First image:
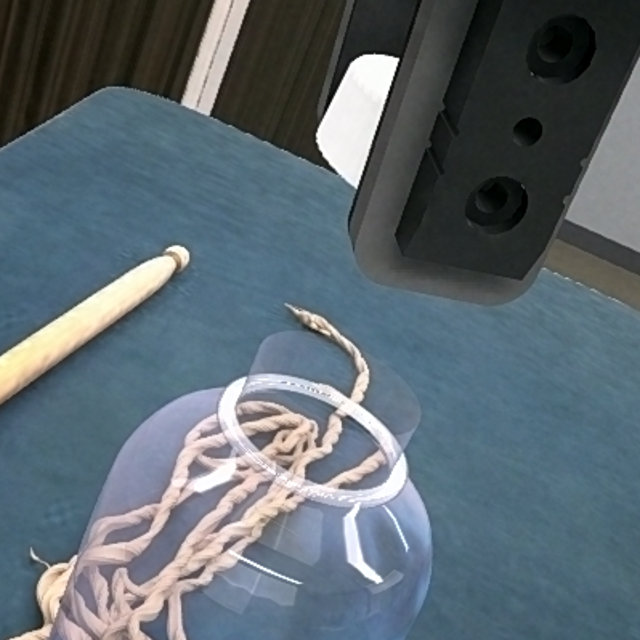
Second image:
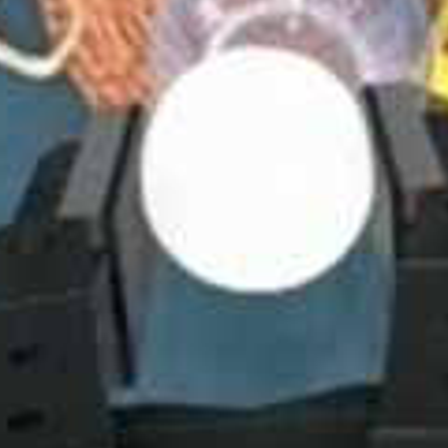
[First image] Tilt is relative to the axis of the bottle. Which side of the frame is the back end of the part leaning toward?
Right

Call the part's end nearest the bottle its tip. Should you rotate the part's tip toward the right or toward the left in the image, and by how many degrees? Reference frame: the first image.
Toward the right, 3°

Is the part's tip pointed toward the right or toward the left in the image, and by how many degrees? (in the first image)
Toward the left, 3°

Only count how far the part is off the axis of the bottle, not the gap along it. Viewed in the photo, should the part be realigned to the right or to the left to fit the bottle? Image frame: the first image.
Right

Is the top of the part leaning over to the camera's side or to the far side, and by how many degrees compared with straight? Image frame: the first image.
To the camera's side, 2 degrees.

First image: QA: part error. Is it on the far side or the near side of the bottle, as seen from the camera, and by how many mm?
Far side, 2.4 mm

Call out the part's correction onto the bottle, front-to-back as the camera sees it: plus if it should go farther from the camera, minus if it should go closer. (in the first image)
-2.4 mm

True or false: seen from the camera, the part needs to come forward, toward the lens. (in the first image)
True
